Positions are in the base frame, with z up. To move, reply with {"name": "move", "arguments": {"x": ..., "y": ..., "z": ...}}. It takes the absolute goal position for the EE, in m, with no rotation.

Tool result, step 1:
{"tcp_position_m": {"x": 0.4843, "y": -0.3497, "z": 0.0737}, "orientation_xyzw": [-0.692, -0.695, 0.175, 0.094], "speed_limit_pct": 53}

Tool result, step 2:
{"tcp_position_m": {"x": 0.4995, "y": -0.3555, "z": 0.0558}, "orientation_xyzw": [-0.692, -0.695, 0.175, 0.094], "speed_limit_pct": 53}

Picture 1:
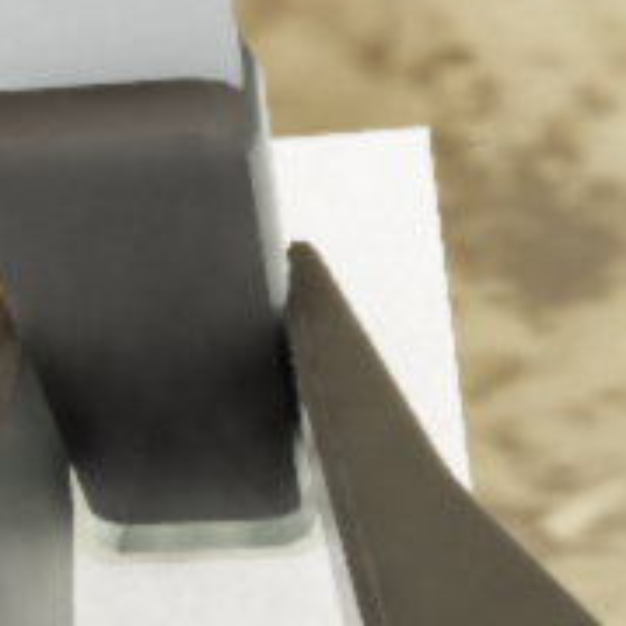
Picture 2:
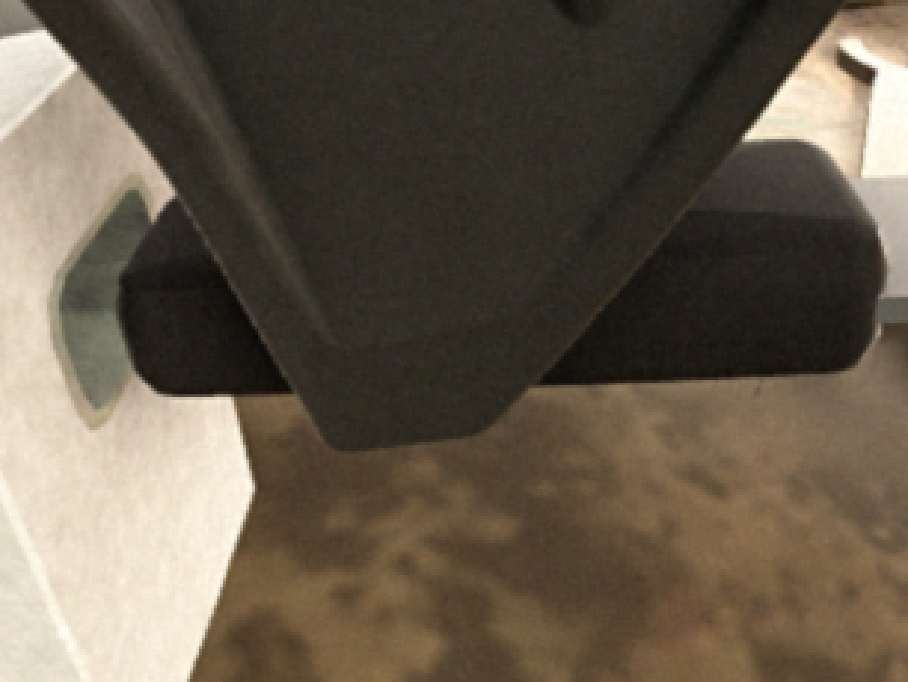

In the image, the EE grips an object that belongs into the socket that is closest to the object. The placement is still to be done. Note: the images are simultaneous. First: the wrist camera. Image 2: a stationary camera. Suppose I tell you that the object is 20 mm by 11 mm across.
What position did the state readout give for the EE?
{"x": 0.4995, "y": -0.3555, "z": 0.0558}
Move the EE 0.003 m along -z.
{"name": "move", "arguments": {"x": 0.4995, "y": -0.3555, "z": 0.0528}}
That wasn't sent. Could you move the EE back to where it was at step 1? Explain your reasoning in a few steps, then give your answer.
Now at {"x": 0.4995, "y": -0.3555, "z": 0.0558}
Move by {"x": -0.0152, "y": 0.0058, "z": 0.0179}
x: 0.4995 - 0.0152 = 0.4843
y: -0.3555 + 0.0058 = -0.3497
z: 0.0558 + 0.0179 = 0.0737
Answer: {"name": "move", "arguments": {"x": 0.4843, "y": -0.3497, "z": 0.0737}}
